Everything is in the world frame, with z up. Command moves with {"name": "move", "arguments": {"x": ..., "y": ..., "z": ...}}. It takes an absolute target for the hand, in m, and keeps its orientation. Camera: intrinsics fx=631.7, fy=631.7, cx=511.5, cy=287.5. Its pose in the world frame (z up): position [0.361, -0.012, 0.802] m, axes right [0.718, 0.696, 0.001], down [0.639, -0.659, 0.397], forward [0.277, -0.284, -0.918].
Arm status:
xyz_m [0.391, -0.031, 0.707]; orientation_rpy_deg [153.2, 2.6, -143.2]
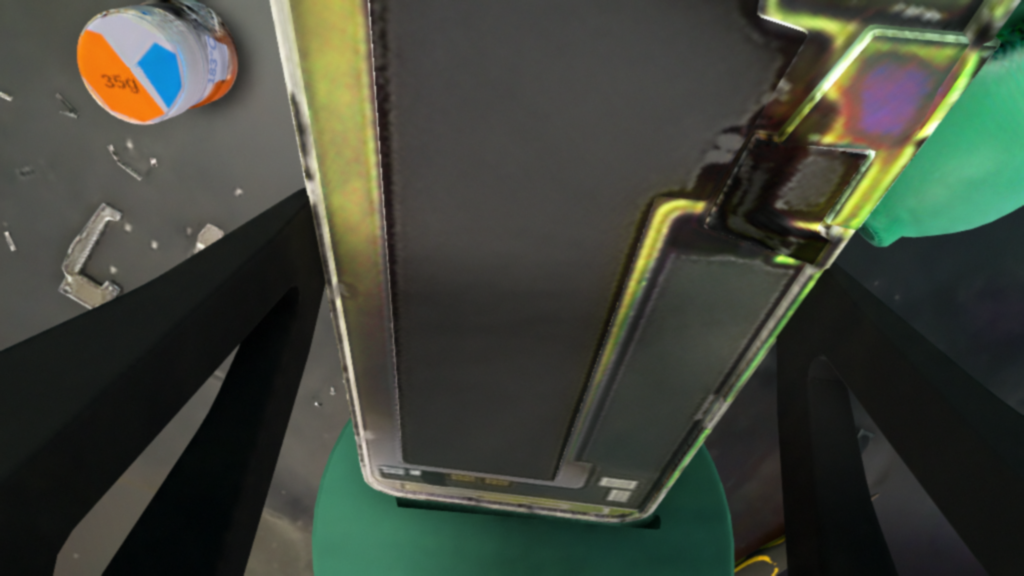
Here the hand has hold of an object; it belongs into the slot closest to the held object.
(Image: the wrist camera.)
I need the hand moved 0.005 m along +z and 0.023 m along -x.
{"name": "move", "arguments": {"x": 0.368, "y": -0.031, "z": 0.712}}
